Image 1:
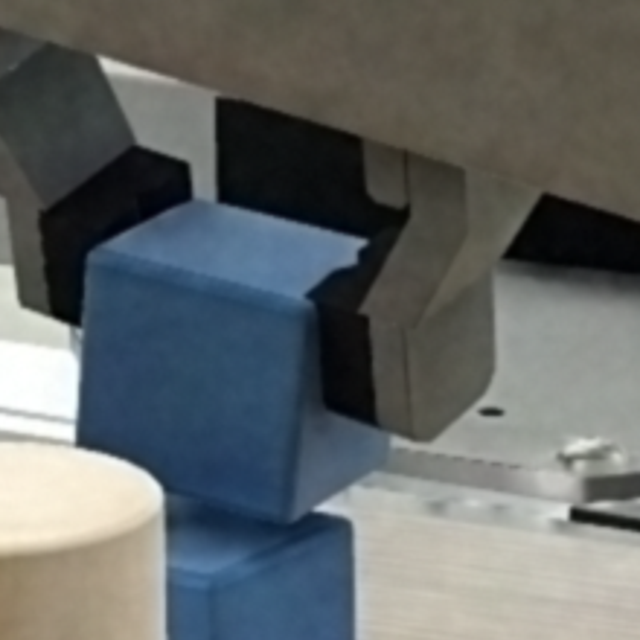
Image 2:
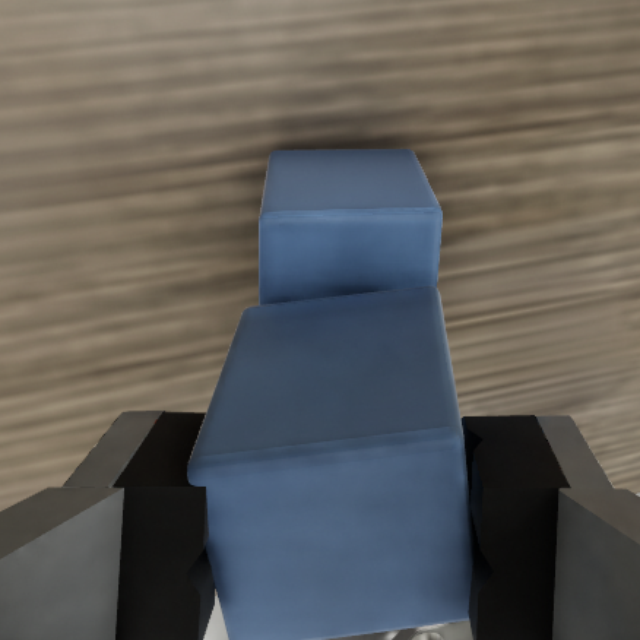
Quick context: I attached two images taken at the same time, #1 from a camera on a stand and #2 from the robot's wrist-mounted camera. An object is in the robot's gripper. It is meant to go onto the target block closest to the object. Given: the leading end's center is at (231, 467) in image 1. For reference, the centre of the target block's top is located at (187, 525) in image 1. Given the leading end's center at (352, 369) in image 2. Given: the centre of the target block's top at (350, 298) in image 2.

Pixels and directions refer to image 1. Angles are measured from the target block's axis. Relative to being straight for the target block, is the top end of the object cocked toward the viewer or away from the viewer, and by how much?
Toward the viewer, 3°
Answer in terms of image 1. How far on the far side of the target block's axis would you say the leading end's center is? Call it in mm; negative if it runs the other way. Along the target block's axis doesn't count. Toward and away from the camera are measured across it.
7.6
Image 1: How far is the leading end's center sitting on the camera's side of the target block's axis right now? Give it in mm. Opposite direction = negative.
-7.6
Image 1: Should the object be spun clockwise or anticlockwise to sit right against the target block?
clockwise
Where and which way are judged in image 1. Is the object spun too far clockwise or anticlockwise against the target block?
anticlockwise
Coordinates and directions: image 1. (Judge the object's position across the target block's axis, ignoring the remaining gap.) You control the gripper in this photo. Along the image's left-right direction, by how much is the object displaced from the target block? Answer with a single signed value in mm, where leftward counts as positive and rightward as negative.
-5.3 mm
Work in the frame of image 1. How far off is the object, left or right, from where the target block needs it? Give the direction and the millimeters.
5.3 mm right
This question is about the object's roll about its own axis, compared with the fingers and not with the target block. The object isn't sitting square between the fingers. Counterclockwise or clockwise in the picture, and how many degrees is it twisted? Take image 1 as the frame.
Counterclockwise, 9°
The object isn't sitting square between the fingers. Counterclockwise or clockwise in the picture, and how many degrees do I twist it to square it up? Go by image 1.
Clockwise, 9°
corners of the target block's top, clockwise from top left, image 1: (15, 538), (164, 474), (357, 513), (212, 579)
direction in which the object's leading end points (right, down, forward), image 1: [-0.09, 0.92, 0.37]
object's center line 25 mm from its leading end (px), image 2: (339, 532)
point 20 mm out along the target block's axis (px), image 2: (361, 395)
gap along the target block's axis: 4.7 mm
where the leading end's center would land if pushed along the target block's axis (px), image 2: (350, 348)
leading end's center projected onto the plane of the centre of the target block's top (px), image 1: (232, 505)
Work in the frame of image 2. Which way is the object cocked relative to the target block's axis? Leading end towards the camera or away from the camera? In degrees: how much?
0°
